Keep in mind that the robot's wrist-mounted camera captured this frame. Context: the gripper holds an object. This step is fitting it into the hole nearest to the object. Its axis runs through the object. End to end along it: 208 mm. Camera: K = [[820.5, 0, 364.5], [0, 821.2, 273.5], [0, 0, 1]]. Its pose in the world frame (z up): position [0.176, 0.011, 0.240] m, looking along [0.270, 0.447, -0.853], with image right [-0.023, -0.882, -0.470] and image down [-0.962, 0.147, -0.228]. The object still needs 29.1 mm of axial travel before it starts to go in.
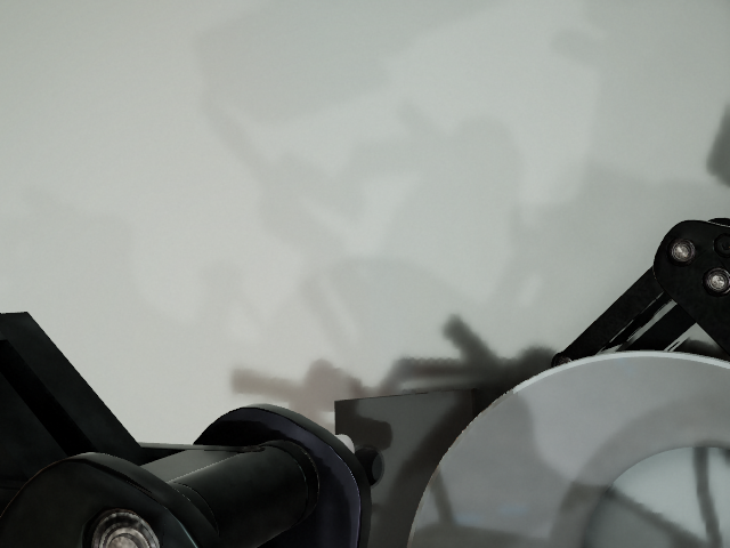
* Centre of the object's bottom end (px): (341, 451)
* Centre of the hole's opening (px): (365, 467)
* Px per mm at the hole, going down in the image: 3.8
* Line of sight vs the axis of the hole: 28 degrees
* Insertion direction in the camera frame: [0.47, 0.23, 0.85]
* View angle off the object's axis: 38 degrees
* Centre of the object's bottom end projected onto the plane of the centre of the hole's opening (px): (395, 456)

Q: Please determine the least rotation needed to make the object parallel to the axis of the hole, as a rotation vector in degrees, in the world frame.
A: [8, 7, 0]

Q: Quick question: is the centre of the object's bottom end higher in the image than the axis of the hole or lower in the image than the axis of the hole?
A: Higher

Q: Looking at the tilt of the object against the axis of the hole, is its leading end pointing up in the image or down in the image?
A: Up

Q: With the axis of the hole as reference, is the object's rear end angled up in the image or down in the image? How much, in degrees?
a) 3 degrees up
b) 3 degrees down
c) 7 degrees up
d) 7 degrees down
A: d

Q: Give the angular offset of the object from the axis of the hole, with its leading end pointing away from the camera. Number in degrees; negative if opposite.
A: -8

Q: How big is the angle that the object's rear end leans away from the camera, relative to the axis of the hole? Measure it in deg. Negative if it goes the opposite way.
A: +8

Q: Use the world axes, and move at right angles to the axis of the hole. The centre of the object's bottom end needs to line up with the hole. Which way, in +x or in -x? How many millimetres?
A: 2.6 mm -x

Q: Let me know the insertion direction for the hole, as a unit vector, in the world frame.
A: [0.00, 0.00, -1.00]

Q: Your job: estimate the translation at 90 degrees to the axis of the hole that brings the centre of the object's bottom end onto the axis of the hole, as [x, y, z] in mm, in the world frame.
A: [-2.6, 9.2, 0.0]

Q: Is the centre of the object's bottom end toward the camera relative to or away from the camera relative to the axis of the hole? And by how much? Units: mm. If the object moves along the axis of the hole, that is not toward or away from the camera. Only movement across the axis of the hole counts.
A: 8.9 mm toward

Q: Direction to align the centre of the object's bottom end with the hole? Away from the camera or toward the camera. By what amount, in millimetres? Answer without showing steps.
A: 8.9 mm away
